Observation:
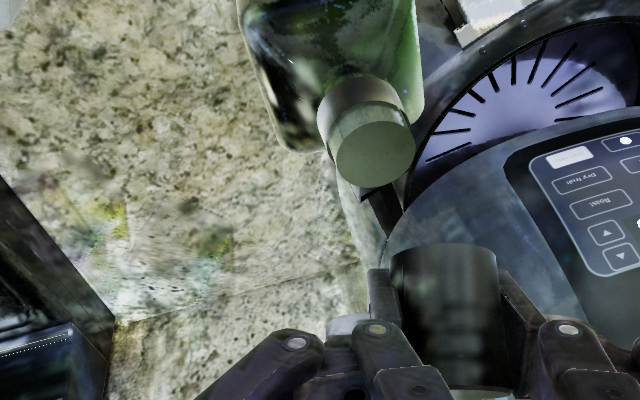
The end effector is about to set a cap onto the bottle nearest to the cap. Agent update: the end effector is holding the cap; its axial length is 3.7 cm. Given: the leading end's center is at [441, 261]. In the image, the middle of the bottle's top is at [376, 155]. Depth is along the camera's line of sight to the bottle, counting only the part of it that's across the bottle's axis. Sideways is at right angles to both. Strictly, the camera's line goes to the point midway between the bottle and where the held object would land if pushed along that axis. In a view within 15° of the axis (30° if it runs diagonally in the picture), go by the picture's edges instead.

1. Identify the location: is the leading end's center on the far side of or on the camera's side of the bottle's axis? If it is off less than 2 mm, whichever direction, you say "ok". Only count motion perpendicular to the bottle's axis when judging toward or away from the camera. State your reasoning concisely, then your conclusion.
Leading end at [441, 261], bottle at [376, 155]
Gap along the axis ≈ 39.9 mm
Pushed straight on, it lands at [403, 178]
Its miss has a component of 31.8 px away from the camera
Scale that way ≈ 2.2 px/mm
Offset = 31.8 / 2.2 = 14.5 mm
Answer: far side
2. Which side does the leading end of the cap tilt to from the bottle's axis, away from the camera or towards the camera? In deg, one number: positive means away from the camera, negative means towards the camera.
-19
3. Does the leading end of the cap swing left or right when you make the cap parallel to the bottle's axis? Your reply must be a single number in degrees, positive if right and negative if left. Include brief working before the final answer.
Leading end at [441, 261]
30 mm back along its center line: [450, 366]
If it were straight, that would be at [480, 348]
The difference has a component of 35.9 px left
At about 3.85 px/mm, that's 35.9 / 3.85 = 9.3 mm
Its rear end leans asin(9.3 / 30) = 18° that way, so its leading end points right
Answer: -18
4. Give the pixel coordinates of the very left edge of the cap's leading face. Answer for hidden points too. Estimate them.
[389, 266]
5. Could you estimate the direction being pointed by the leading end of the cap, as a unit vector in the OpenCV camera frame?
[0.02, -0.90, 0.43]
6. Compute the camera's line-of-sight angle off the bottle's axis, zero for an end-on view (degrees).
39
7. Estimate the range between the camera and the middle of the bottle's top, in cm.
17.9 cm
